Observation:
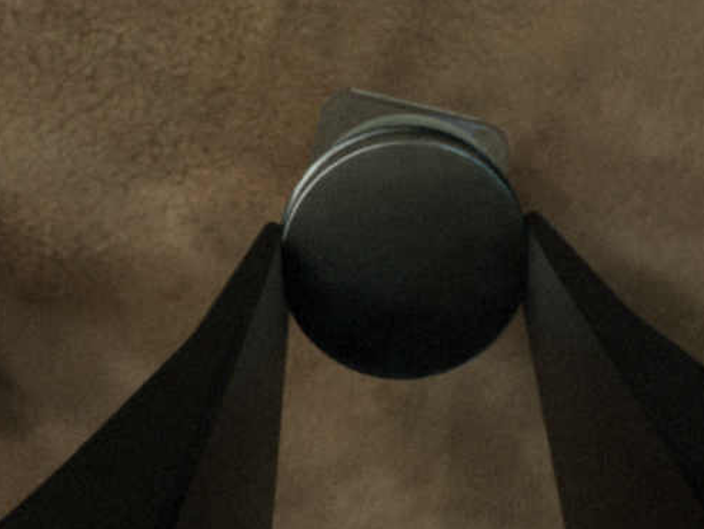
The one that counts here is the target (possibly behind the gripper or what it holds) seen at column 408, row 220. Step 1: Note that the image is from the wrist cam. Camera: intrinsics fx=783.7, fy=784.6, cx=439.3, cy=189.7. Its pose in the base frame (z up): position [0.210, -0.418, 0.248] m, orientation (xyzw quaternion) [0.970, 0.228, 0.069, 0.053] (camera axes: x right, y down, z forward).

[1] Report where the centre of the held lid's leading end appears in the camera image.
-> (403, 246)
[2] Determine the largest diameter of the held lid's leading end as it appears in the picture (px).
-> 246
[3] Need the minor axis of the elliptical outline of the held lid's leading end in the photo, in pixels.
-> 235
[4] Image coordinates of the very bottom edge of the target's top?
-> (408, 322)
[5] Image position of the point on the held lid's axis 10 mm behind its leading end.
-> (406, 263)
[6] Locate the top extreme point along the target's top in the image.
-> (407, 113)
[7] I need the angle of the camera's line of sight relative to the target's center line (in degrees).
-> 11
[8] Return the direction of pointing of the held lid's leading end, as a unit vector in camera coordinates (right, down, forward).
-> [-0.08, -0.21, 0.97]
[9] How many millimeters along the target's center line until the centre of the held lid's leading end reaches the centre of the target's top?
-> Hard to tell when looking along the axis: roughly 0 to 15 mm. A look from the side would settle it.
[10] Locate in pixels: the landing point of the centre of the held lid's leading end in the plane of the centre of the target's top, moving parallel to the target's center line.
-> (402, 241)
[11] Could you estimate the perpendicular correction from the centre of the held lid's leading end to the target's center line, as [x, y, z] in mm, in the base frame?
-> [-0.8, 4.0, 0.0]
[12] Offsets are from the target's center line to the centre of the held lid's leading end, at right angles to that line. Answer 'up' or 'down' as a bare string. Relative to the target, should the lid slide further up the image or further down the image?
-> up
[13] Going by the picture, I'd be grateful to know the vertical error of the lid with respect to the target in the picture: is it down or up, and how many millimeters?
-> Down, 3.9 mm
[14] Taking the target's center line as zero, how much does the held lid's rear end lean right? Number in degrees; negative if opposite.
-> -1
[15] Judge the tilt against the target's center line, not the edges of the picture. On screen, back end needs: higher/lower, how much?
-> Higher, 5°
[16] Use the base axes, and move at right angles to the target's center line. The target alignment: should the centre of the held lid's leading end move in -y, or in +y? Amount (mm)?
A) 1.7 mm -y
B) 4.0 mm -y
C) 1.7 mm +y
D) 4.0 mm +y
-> D
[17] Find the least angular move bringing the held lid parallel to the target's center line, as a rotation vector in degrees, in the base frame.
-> [-5, -1, 0]
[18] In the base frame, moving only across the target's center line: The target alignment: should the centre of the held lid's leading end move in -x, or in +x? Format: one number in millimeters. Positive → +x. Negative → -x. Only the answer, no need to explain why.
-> -0.8
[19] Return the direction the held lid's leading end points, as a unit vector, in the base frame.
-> [-0.02, 0.08, -1.00]
